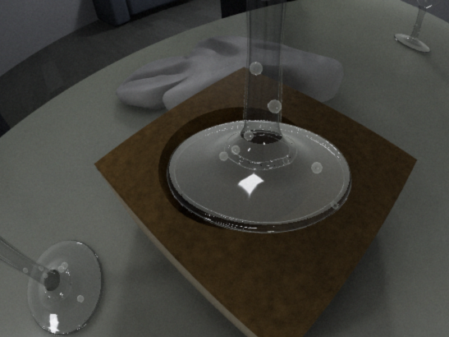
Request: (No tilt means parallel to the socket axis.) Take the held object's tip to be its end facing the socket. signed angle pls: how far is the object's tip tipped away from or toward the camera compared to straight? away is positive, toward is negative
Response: -16°

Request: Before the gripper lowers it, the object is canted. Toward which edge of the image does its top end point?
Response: Right

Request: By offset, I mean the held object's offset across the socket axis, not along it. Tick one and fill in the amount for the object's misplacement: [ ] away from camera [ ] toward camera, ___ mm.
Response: Toward camera, 12 mm

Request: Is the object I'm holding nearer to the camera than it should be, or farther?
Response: It's nearer than it should be.

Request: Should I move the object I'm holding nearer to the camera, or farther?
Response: I should move it farther.

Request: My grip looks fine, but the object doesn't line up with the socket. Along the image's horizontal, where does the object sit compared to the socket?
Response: To the right of it.
